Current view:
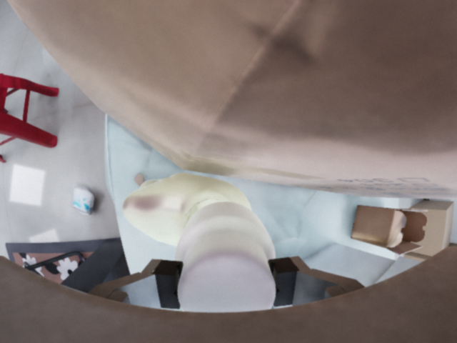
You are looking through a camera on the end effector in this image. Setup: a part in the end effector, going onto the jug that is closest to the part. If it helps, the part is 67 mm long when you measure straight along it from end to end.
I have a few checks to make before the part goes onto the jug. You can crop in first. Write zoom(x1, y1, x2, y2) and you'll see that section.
zoom(150, 183, 310, 343)
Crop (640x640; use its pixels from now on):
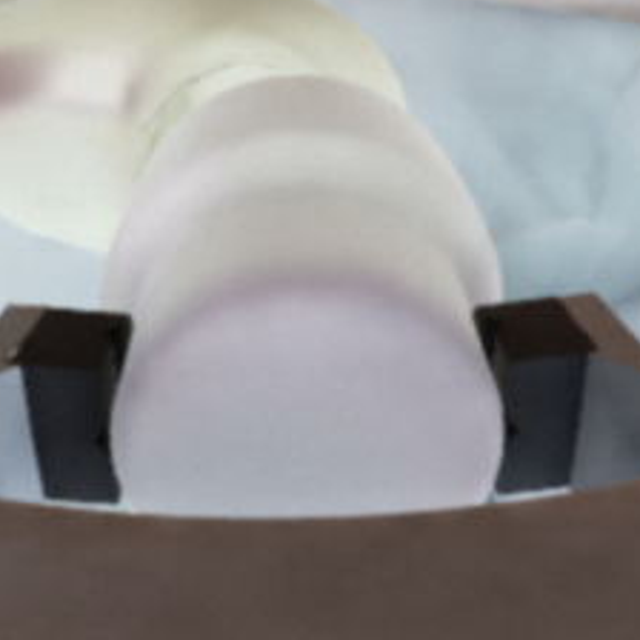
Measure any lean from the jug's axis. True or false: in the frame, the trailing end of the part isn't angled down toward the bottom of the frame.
False
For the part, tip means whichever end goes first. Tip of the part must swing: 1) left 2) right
1
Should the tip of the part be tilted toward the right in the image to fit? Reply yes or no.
no
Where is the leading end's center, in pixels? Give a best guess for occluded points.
[298, 234]
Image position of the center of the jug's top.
[251, 177]
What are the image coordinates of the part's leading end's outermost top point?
[297, 72]
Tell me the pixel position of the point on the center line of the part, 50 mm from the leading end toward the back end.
[304, 380]
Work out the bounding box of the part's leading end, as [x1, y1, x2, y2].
[134, 73, 461, 374]
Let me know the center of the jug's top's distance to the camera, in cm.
17.7 cm
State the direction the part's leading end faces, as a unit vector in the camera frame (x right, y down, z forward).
[-0.03, 0.00, 1.00]
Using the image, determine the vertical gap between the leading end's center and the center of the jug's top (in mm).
39.8 mm
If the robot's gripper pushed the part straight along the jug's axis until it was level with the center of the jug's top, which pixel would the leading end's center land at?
[254, 182]
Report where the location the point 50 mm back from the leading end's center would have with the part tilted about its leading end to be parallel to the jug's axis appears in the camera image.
[403, 353]
